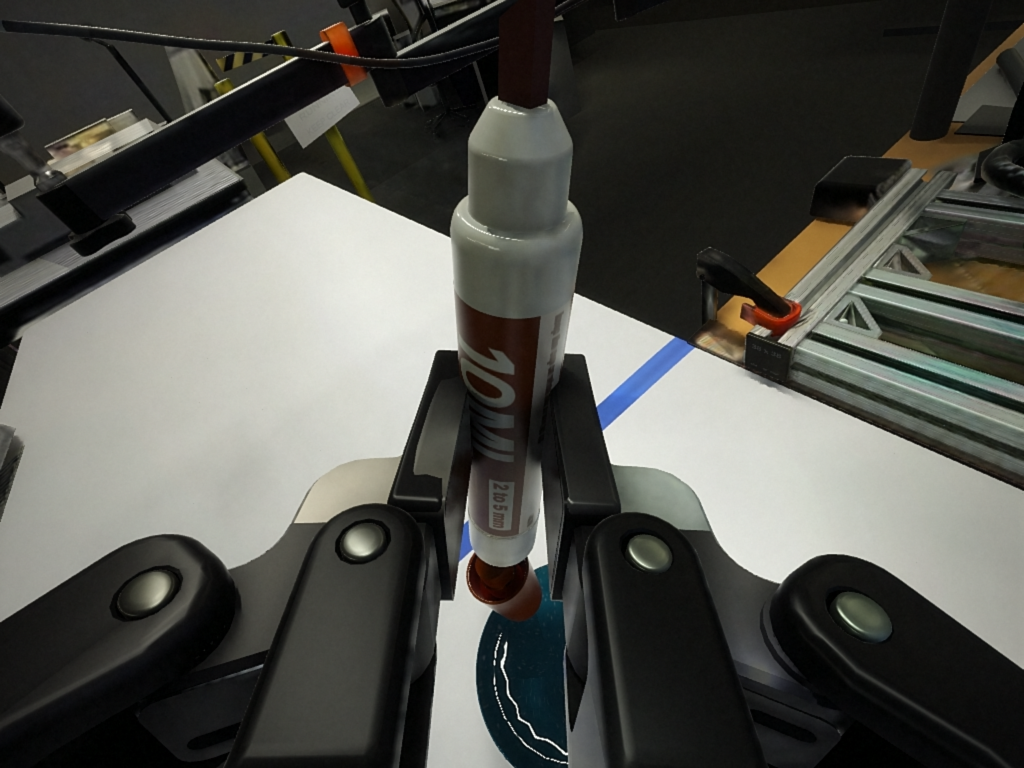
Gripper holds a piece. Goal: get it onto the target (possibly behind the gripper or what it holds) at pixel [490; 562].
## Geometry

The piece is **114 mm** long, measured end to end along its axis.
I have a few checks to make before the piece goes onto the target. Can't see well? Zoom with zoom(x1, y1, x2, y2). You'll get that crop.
zoom(420, 470, 580, 630)
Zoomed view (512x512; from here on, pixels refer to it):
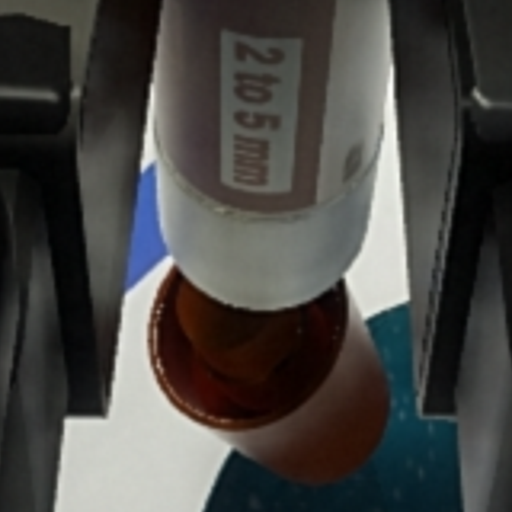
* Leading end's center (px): [264, 206]
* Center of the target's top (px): [227, 295]
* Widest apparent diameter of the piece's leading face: 210 px
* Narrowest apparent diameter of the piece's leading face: 199 px
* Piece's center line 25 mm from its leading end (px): [271, 52]
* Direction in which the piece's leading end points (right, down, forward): [-0.04, 0.68, 0.73]
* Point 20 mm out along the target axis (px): [140, 193]
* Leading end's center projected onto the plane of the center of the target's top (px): [282, 231]
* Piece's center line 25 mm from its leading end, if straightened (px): [158, 59]
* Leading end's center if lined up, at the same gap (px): [206, 272]
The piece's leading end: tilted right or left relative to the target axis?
Left
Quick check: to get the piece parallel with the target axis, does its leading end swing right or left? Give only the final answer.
Right
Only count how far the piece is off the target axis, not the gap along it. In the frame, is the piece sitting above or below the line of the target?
Above
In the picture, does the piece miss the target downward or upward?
It misses upward in the picture.
